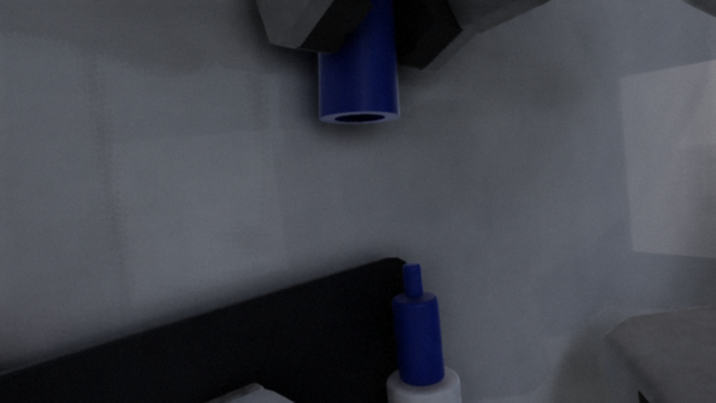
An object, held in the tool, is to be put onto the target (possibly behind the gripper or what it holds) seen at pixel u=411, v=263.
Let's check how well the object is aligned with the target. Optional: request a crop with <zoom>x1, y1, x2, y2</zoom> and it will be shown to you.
<zoom>220, 0, 560, 340</zoom>
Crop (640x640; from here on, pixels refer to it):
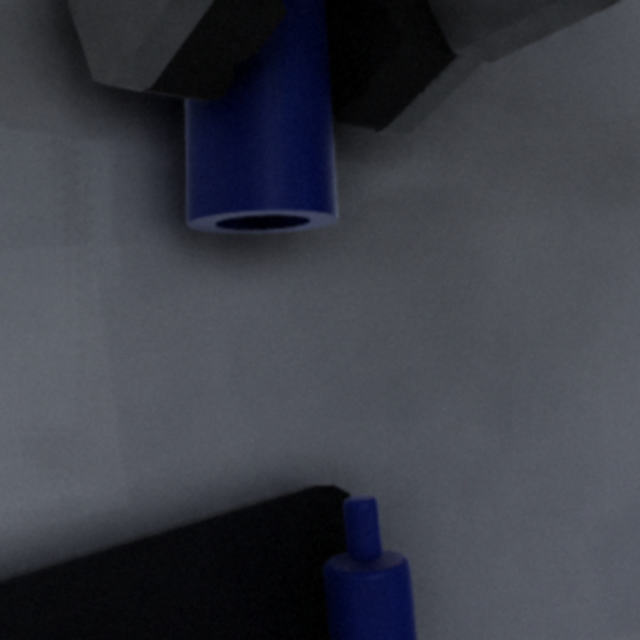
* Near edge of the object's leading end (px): (259, 210)
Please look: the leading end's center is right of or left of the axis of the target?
Left
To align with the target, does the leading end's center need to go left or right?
Right
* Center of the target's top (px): (359, 497)
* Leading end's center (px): (262, 222)
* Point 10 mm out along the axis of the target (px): (350, 418)
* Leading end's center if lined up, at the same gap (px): (325, 213)
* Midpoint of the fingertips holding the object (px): (237, 79)
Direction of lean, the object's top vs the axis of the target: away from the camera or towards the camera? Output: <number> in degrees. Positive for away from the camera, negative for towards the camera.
6
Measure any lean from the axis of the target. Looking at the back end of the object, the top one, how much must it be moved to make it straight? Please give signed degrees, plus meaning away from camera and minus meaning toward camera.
-6°
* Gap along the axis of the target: 3.5 cm
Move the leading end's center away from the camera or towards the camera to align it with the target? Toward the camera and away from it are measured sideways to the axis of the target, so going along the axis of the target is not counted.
Towards
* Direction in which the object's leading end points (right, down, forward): [0.04, 1.00, 0.00]
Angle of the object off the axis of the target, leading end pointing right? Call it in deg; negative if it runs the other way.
-5
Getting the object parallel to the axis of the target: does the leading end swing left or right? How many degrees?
Right, 5°
